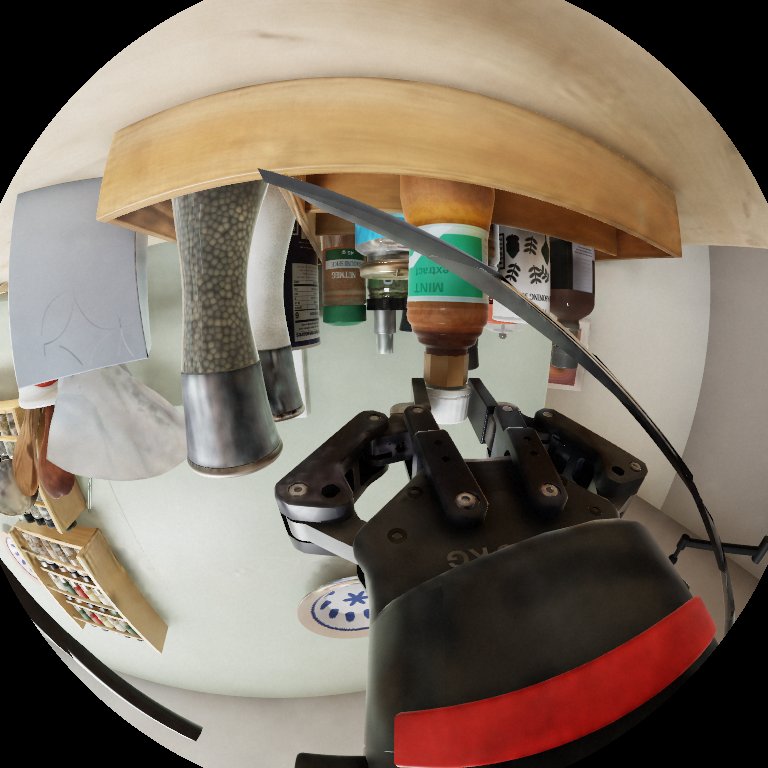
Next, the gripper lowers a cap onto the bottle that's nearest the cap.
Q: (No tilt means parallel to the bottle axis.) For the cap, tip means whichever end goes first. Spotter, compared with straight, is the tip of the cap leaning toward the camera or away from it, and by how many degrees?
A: Away from the camera, 3.7°
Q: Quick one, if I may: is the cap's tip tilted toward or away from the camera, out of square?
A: Away
